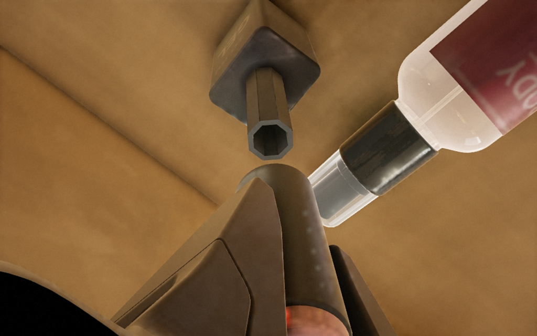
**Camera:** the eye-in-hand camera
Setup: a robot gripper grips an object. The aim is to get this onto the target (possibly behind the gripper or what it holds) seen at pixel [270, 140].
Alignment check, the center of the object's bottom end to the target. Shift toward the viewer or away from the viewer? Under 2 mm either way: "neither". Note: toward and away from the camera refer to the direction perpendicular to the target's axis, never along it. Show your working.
Leading end at [274, 199], target at [270, 140]
Gap along the axis ≈ 31.6 mm
Pushed straight on, it lands at [267, 132]
Its miss has a component of 8.4 px toward the viewer
Scale that way ≈ 3.32 px/mm
Offset = 8.4 / 3.32 = 2.5 mm
Final answer: Away
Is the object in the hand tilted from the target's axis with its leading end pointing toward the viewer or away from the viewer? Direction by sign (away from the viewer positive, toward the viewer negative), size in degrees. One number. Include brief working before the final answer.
If it were straight, the object would be seen about 35° from end-on
It's seen about 29° from end-on
Its rear end leans 35 - 29 = 6° toward the viewer, so its leading end points away from the viewer
Final answer: 6
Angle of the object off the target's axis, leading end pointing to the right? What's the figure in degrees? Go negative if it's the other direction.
-1
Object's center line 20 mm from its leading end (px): [281, 253]
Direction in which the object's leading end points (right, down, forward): [-0.06, -0.42, 0.91]
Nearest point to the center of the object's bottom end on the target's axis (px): [278, 209]
